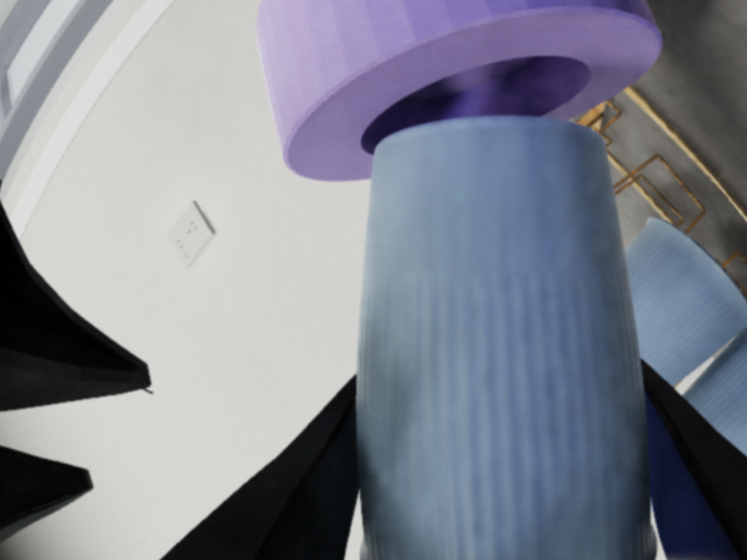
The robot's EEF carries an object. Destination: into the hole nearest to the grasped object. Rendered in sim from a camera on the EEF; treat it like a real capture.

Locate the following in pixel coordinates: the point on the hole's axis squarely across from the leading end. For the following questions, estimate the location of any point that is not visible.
(489, 149)
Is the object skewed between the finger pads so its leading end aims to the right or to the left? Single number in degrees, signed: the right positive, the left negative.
-0.8
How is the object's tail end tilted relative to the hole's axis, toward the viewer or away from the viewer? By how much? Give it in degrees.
0.5° toward
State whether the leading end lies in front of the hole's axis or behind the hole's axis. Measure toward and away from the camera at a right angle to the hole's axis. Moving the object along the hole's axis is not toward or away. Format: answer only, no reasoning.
in front
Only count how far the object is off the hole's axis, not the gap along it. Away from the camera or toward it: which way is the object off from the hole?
toward
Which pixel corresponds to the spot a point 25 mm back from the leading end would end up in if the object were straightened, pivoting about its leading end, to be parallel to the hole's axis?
(520, 238)
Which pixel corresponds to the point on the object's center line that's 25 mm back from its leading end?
(493, 243)
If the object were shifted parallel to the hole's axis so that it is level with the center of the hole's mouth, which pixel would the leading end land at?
(476, 107)
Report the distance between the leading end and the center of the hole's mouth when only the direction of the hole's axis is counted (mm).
11
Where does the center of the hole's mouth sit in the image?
(477, 112)
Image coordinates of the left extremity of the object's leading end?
(379, 153)
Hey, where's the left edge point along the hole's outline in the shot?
(367, 152)
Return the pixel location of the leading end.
(489, 145)
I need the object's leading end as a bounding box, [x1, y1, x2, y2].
[374, 113, 604, 166]
